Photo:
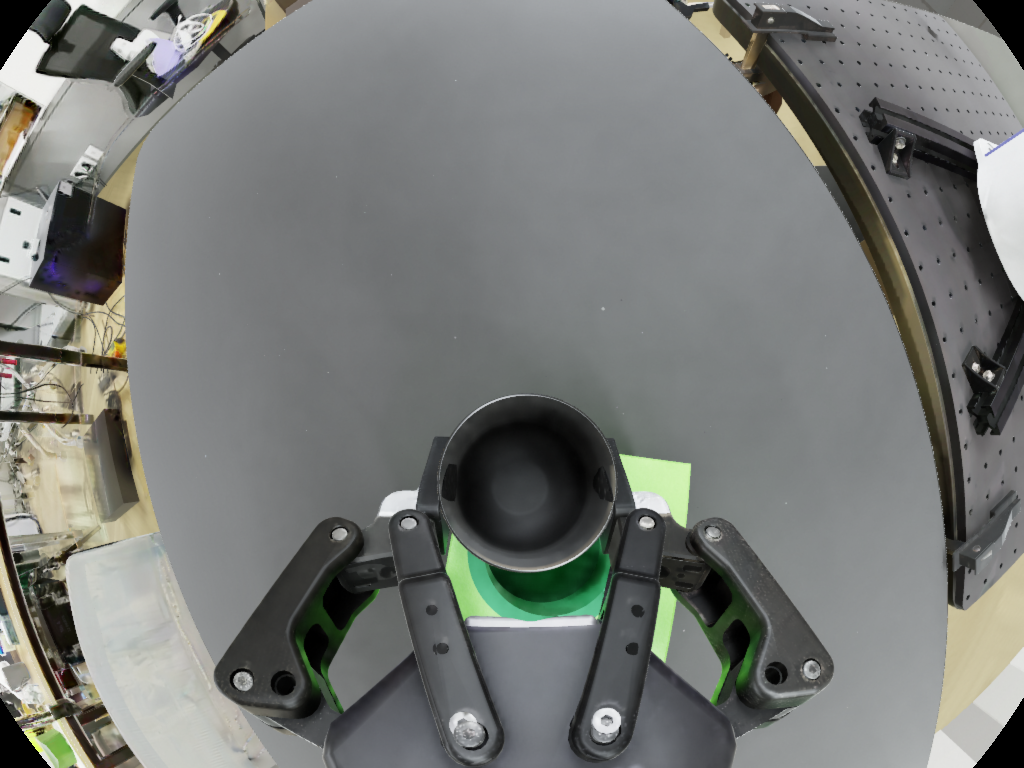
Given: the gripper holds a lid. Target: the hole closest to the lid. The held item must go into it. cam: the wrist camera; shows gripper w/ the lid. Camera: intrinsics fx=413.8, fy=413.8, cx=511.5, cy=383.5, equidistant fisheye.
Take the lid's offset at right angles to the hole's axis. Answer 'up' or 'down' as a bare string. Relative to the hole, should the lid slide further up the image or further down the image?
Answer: down
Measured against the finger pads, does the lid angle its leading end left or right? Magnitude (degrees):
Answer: 0.7° left
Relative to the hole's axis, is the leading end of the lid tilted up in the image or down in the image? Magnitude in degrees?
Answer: 3.5° up
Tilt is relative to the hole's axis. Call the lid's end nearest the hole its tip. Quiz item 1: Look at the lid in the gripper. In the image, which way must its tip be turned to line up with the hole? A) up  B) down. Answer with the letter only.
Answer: B
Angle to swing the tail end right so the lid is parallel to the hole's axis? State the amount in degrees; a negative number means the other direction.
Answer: +0.6
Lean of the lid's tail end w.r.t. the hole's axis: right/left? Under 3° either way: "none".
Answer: none
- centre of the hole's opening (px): (552, 551)
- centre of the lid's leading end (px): (520, 487)
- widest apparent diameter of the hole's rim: 134 px
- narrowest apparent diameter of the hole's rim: 130 px
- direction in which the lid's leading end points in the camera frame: [-0.03, 0.28, 0.96]
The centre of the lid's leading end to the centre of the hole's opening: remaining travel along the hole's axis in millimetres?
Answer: Can't tell exactly from nearly end-on: roughly 1 to 19 mm. A side view would settle it.
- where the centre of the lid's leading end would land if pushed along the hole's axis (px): (519, 488)
